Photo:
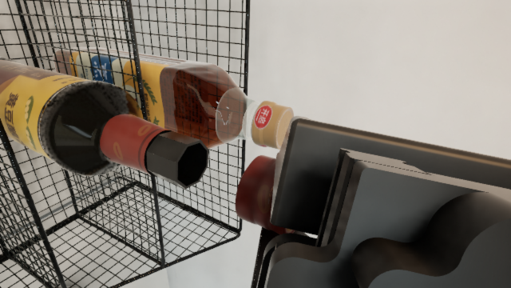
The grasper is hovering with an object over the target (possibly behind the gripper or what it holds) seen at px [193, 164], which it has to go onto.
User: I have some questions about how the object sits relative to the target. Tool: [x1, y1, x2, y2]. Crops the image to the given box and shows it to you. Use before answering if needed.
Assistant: [140, 90, 290, 240]
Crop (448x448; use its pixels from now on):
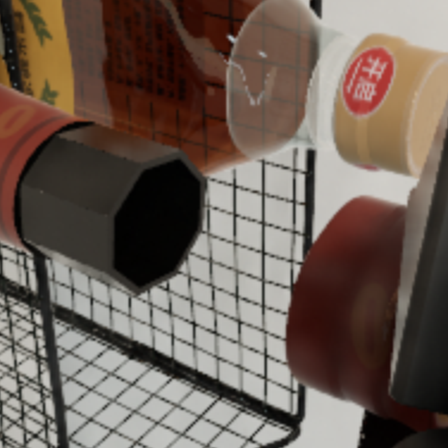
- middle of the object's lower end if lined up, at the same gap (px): [328, 284]
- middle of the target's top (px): [160, 223]
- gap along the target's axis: 34.7 mm
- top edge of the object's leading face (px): [366, 195]
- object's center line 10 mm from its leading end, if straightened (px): [388, 307]
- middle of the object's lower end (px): [333, 286]
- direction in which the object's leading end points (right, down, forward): [-0.86, -0.24, 0.44]
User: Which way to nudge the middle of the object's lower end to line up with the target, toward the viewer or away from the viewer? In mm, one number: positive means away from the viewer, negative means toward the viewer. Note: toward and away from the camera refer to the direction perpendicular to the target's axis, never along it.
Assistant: -2.4
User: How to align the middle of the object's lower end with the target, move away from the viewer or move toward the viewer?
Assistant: toward
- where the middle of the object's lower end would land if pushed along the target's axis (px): [167, 226]
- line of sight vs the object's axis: 65.6 degrees
